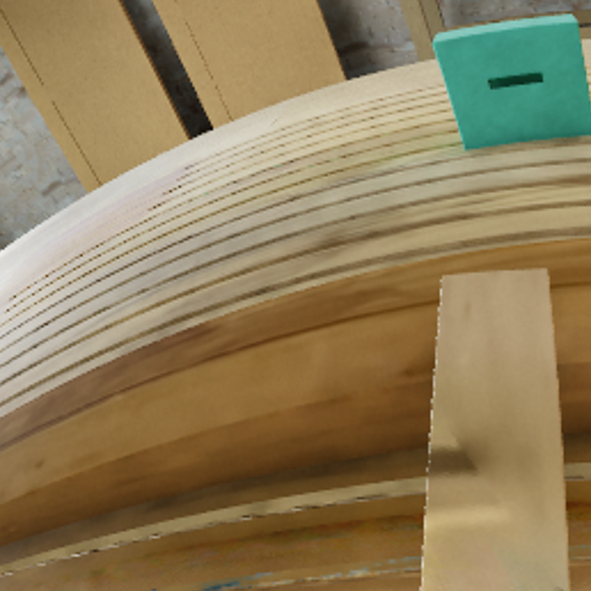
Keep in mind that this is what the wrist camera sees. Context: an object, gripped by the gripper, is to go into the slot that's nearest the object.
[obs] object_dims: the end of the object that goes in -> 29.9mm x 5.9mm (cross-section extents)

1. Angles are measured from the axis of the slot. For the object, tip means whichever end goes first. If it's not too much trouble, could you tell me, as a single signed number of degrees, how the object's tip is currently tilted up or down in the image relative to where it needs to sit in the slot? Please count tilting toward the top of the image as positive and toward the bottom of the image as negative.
+5.3°
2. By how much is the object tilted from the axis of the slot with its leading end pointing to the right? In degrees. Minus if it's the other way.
-0.7
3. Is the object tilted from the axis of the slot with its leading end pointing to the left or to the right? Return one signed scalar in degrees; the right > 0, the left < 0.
-0.7
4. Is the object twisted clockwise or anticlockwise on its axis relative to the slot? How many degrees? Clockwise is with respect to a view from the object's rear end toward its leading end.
3.9 degrees clockwise
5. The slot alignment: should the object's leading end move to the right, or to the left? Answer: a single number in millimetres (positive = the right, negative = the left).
11.5
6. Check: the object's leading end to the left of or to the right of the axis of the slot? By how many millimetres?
11.5 mm left
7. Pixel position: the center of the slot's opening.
x=515, y=80
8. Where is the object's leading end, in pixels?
x=495, y=277
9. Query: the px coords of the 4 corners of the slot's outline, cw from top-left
x=487, y=79, x=541, y=72, x=543, y=82, x=490, y=89
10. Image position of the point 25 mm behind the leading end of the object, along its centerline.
x=495, y=333
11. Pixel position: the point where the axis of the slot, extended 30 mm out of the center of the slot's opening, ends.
x=517, y=92
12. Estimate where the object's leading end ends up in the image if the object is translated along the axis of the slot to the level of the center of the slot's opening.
x=495, y=79
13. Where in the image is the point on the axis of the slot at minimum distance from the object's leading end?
x=535, y=279
